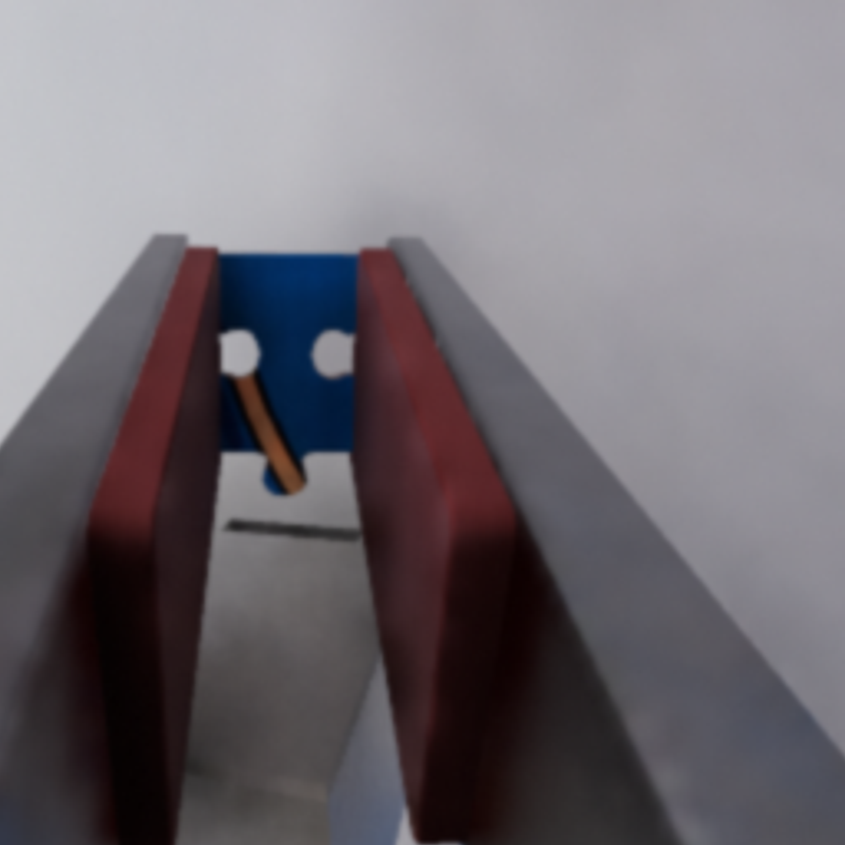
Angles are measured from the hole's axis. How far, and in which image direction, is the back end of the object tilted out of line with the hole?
4° to the right

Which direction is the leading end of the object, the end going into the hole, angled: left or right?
left

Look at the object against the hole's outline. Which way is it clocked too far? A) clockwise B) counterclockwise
B

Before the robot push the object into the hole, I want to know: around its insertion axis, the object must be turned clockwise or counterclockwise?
Clockwise

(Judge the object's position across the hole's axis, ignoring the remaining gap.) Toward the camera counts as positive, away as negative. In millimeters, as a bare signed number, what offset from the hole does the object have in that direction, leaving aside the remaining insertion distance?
7

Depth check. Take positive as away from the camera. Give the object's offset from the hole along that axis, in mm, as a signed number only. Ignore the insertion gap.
-7

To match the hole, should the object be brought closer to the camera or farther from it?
Farther
